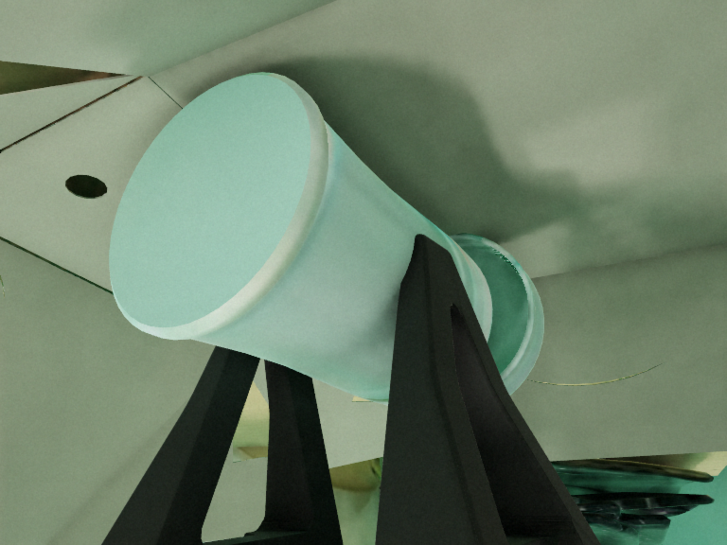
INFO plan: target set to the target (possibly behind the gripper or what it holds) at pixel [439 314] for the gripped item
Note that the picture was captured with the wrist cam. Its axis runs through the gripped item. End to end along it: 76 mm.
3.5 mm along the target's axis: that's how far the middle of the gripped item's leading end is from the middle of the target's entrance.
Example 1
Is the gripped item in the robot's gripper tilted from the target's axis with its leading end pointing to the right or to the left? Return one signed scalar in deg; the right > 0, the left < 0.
7.5
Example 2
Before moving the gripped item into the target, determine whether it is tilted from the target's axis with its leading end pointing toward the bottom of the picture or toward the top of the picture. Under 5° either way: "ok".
ok
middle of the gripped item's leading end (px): (410, 320)
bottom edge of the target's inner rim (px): (444, 401)
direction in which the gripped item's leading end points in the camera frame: [0.54, 0.35, 0.77]
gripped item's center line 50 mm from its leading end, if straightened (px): (322, 236)
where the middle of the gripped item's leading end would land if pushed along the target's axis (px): (415, 325)
